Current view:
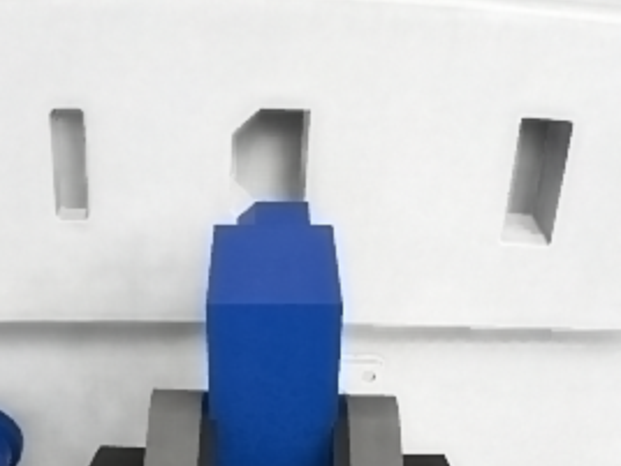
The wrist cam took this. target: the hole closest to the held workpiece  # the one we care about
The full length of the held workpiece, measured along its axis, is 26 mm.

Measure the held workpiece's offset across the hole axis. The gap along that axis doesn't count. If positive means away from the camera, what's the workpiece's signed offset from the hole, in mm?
+1.6 mm
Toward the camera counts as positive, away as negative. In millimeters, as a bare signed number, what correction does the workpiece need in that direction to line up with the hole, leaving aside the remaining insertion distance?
1.6
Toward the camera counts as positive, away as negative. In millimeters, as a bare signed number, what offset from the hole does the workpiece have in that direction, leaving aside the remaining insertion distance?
-1.6
